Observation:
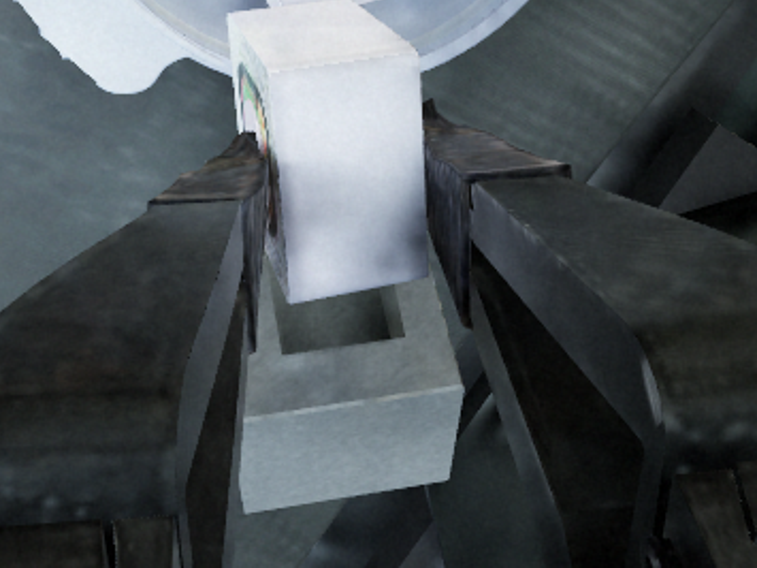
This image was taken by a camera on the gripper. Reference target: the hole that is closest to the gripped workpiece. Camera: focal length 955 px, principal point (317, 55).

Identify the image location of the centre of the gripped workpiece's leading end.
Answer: (328, 239)
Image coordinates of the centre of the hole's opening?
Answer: (327, 257)
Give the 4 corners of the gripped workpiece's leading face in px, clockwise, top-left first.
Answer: (246, 204), (358, 184), (429, 282), (290, 309)
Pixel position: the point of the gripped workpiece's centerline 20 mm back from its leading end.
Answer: (320, 128)
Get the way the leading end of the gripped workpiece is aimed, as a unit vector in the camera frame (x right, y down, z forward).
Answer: [0.07, 0.96, 0.28]
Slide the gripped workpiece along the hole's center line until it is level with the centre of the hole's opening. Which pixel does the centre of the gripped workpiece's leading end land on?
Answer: (331, 339)
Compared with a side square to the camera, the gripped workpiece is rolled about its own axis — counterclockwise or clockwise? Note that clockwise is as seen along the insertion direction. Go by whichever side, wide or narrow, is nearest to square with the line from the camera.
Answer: counterclockwise
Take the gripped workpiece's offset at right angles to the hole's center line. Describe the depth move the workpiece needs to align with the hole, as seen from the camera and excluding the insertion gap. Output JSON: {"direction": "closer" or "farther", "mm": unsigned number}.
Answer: {"direction": "farther", "mm": 18.9}
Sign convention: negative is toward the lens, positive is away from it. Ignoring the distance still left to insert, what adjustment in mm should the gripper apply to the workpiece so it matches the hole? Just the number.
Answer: 18.9
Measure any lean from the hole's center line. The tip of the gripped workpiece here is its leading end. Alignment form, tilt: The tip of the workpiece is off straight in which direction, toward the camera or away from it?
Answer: The tip is off straight by 27.0° toward the camera.
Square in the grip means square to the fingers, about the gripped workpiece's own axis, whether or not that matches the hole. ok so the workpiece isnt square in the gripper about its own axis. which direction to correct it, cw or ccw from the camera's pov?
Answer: cw
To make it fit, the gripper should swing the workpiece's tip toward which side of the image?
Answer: Left
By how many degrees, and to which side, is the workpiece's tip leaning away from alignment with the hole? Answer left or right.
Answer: 2.7 degrees, right
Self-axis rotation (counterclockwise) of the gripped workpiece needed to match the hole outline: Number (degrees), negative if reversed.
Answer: -6.6
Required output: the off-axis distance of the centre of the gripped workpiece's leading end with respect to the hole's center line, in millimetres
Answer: 18.9
